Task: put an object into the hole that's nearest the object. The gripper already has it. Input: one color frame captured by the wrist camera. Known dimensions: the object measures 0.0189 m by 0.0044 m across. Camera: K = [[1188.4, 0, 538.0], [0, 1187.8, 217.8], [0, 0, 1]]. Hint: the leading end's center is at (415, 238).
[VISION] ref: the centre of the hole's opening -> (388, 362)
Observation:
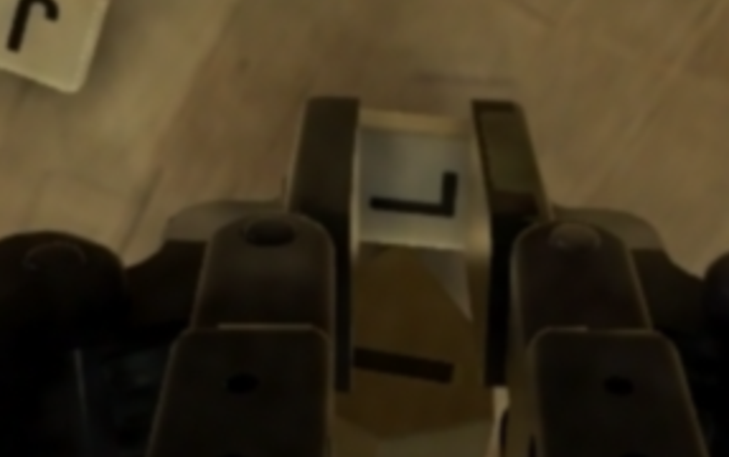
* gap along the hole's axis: 24 mm
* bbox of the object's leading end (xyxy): [345, 223, 483, 253]
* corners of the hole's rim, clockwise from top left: (323, 341), (454, 363), (454, 385), (318, 362)
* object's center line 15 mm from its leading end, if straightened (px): (435, 141)
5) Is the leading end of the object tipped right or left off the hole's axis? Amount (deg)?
right, 8°
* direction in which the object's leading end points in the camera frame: [-0.09, 0.80, 0.59]
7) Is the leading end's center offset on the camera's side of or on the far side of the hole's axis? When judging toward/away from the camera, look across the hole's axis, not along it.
camera's side
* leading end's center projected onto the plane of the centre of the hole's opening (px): (385, 380)
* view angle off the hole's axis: 57°
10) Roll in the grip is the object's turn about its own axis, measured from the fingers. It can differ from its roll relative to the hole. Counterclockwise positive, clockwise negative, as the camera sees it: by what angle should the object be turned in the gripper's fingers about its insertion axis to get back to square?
7°
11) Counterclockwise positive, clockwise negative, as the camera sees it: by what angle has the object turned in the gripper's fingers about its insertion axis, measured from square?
-7°
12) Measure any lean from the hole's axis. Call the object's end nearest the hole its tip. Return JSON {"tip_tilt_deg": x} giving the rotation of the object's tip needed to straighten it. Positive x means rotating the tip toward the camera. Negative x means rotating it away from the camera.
{"tip_tilt_deg": 11}
